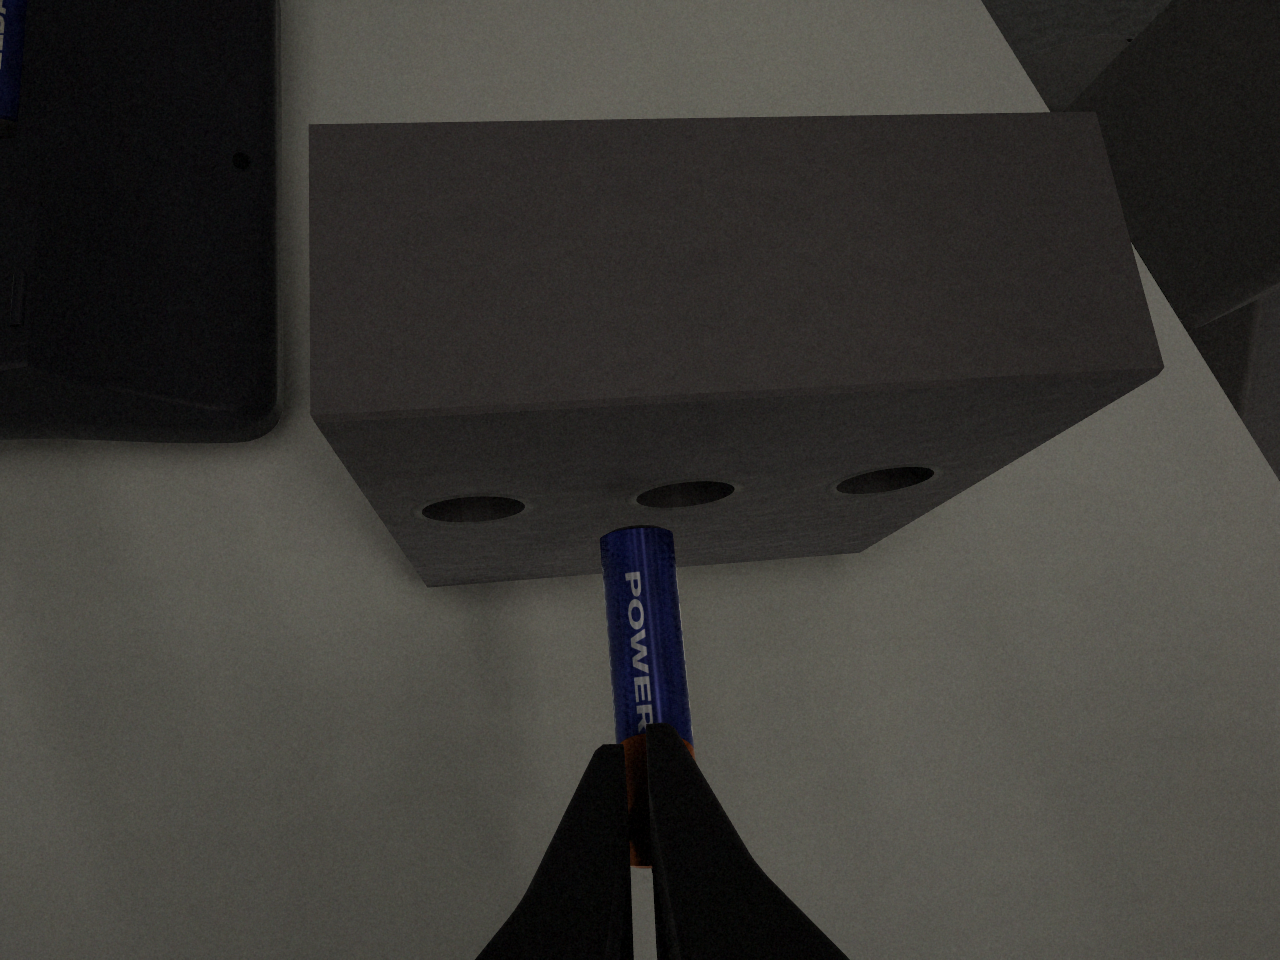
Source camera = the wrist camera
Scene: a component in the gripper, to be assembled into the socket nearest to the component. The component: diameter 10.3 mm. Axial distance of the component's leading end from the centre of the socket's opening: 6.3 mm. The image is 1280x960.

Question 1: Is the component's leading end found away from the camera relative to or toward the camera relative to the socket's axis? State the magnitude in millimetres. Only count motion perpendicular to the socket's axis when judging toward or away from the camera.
7.4 mm toward
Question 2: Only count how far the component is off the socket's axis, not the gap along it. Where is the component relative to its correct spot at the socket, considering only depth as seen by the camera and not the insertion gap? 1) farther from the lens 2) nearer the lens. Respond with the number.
2
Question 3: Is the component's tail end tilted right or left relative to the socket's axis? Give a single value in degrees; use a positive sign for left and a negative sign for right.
1
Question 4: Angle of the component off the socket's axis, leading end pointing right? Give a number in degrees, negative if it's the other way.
1
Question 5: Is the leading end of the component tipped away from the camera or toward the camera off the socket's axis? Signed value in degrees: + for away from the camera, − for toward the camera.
1
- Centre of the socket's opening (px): (685, 495)
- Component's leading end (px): (635, 531)
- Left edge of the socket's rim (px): (636, 500)
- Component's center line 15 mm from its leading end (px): (645, 638)
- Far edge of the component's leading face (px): (637, 538)
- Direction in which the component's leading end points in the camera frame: [-0.09, -0.96, 0.27]
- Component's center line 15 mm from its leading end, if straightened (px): (646, 638)
